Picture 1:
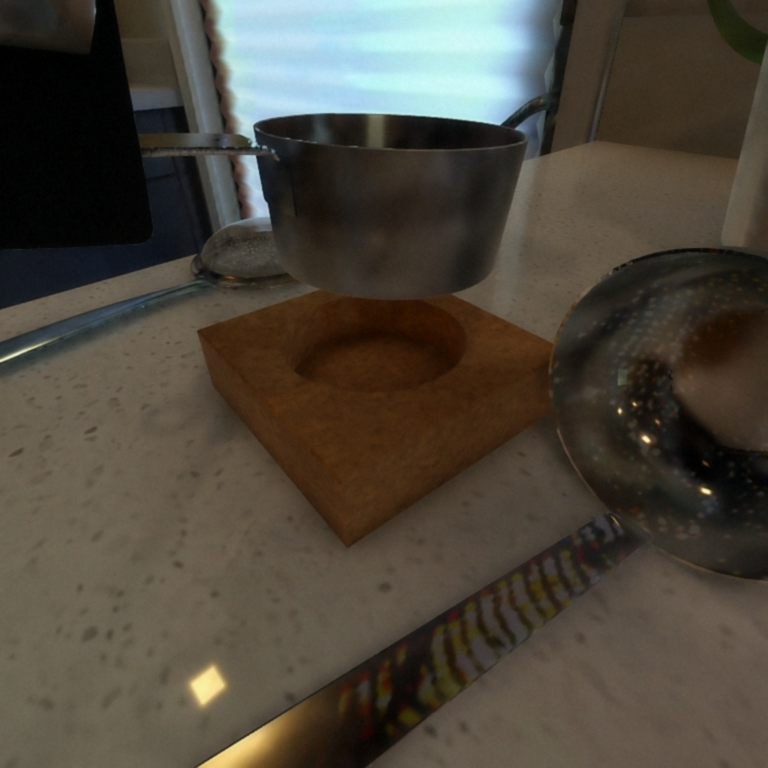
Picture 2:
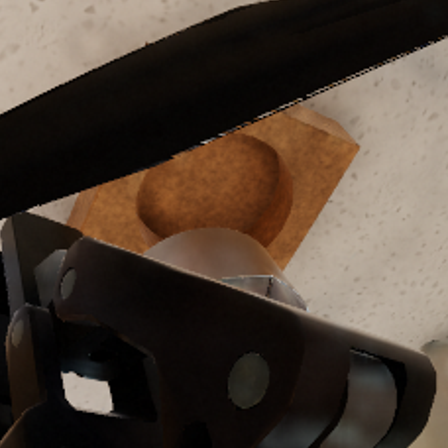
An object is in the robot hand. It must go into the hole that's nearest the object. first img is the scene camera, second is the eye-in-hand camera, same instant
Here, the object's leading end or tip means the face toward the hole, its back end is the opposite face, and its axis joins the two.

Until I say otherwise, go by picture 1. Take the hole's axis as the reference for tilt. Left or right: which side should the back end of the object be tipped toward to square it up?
Left
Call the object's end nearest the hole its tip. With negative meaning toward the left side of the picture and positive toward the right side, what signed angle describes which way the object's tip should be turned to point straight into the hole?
+3°
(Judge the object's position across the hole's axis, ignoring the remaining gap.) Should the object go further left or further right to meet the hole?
left
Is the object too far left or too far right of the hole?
right
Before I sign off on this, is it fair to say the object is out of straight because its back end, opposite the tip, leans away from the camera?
Yes
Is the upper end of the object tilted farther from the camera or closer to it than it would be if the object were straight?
farther
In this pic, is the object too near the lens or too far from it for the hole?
Too near
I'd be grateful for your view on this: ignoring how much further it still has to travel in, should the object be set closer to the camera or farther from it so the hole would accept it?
farther
